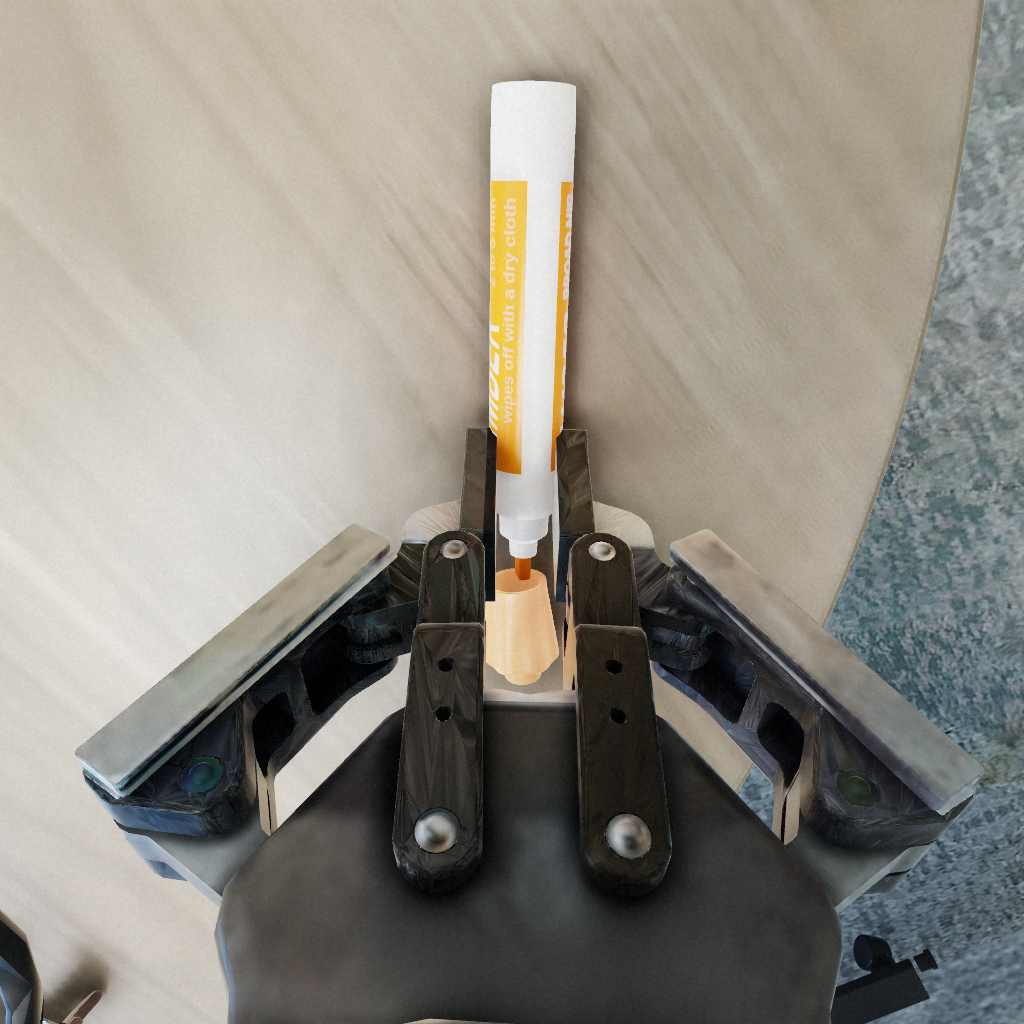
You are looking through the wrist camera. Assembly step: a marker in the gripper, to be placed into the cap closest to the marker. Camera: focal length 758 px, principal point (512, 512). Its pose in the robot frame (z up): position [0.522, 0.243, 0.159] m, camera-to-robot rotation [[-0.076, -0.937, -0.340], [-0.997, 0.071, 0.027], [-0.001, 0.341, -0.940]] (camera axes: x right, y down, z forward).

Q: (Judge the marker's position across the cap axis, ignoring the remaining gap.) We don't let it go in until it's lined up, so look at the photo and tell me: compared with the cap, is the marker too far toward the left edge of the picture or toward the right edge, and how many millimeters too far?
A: Toward the right edge, 1.8 mm
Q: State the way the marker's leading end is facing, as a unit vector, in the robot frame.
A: [-0.99, 0.09, -0.05]
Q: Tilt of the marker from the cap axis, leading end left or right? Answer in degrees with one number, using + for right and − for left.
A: -5
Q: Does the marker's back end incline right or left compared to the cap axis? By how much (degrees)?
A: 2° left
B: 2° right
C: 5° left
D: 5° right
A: D
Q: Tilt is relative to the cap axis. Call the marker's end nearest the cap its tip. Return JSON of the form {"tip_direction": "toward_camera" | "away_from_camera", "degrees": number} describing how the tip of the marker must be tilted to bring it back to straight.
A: {"tip_direction": "toward_camera", "degrees": 3}
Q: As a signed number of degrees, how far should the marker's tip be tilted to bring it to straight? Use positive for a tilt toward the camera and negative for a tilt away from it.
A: +3°
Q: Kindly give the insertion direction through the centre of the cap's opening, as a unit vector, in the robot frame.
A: [-1.00, 0.00, 0.00]
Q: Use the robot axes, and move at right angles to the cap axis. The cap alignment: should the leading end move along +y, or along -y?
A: +y
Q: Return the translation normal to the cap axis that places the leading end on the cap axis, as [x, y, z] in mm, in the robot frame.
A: [0.0, 1.8, 0.5]
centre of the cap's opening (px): (515, 580)
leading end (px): (522, 577)
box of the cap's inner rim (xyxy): [491, 570, 540, 591]
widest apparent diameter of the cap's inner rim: 49 px
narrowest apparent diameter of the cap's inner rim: 21 px
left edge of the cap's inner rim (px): (490, 582)
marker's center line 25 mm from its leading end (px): (524, 486)
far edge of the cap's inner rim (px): (515, 570)
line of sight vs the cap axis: 65°
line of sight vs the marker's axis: 62°
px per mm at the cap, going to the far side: 1.6
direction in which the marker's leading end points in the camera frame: [-0.01, 0.92, 0.39]
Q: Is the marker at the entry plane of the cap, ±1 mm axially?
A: yes
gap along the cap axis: 0.6 mm
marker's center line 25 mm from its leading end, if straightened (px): (515, 485)
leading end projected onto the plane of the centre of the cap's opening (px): (522, 579)
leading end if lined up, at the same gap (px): (515, 578)
